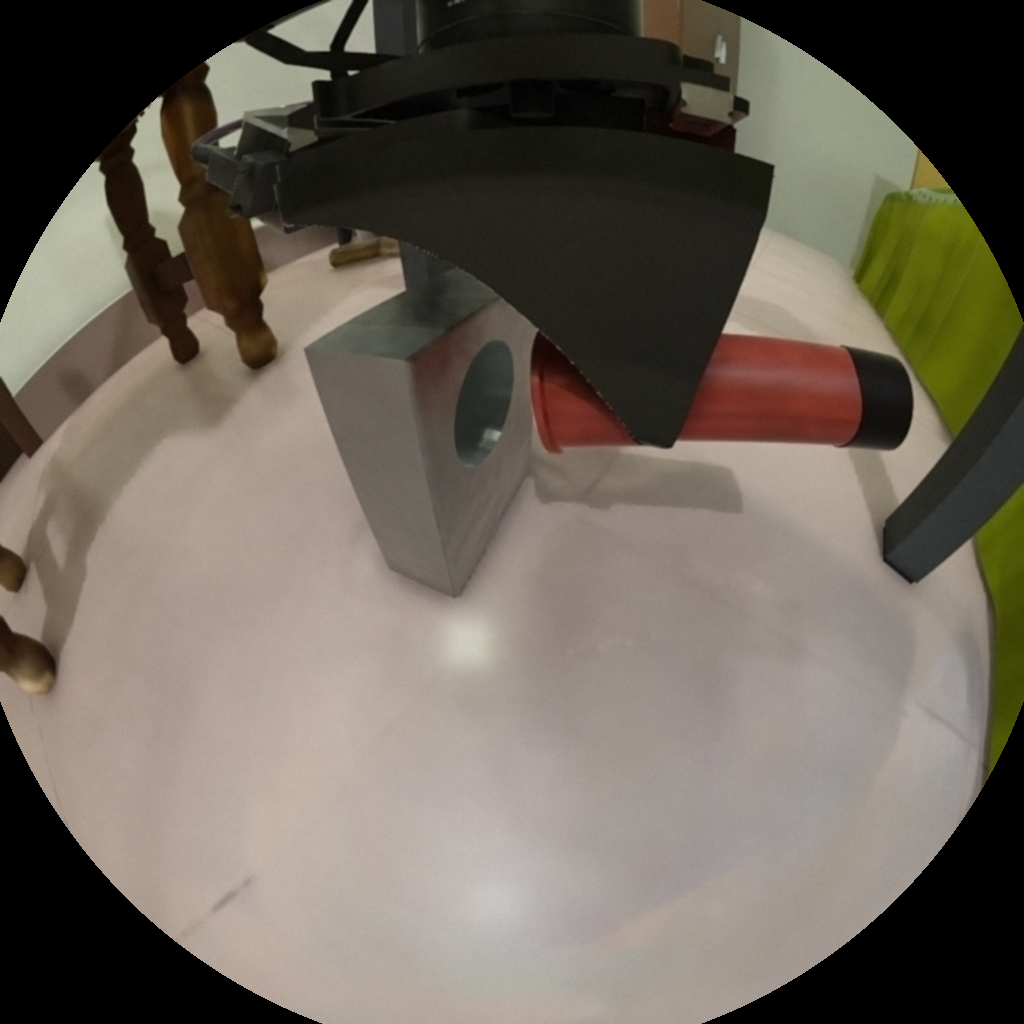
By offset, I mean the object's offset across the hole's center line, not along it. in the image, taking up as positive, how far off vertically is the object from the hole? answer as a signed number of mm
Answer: +10.4 mm
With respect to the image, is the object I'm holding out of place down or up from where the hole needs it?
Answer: up
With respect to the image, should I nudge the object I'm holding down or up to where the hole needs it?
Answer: down
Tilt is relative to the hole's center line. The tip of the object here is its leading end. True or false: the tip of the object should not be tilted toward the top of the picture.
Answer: False
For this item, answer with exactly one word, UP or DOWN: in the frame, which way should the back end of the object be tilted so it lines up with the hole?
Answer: DOWN
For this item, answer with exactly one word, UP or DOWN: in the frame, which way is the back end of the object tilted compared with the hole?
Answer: UP
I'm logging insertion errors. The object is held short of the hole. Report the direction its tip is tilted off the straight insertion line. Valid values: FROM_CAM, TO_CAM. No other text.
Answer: FROM_CAM
